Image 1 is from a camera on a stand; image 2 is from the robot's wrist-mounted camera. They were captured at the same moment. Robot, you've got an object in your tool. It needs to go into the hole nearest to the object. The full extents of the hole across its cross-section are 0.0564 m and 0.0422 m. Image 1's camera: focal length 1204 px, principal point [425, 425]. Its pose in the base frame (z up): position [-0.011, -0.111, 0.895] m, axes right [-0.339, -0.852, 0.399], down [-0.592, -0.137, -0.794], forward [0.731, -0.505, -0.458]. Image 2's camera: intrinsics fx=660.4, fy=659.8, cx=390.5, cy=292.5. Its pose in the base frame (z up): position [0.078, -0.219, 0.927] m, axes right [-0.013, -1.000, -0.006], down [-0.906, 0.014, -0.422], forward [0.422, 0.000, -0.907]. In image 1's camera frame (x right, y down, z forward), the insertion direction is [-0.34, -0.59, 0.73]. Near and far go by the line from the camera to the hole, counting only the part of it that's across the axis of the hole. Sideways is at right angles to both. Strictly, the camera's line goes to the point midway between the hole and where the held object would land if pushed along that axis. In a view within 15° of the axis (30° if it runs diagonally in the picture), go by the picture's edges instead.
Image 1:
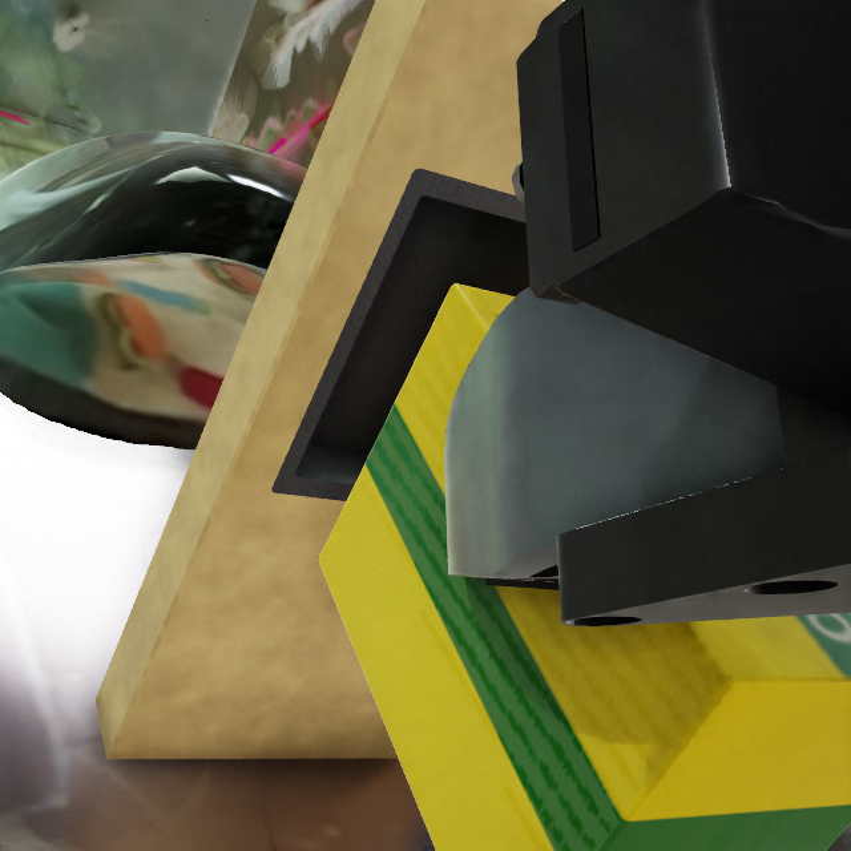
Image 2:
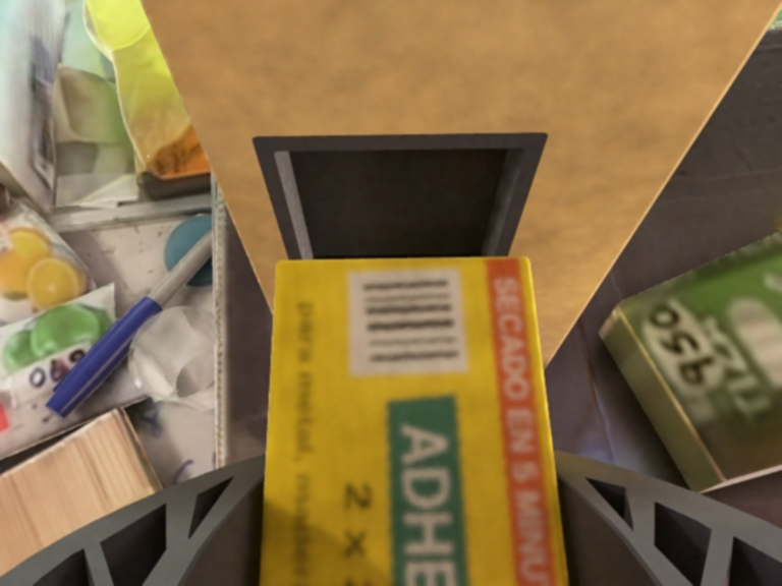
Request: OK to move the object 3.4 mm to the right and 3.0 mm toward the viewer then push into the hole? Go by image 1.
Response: Yes. It's already straight, so go ahead.
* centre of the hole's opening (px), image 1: [460, 365]
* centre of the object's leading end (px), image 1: [486, 443]
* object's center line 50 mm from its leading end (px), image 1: [630, 670]
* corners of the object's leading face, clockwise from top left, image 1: [451, 279], [660, 324], [513, 572], [315, 560]
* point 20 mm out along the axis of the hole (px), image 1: [504, 434]
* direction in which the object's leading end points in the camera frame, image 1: [-0.36, -0.61, 0.71]
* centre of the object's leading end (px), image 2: [401, 317]
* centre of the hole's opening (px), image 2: [398, 234]
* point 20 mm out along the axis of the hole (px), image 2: [400, 324]
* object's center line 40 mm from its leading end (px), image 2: [411, 527]
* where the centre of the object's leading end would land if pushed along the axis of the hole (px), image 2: [399, 245]
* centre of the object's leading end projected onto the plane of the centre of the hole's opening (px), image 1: [450, 386]
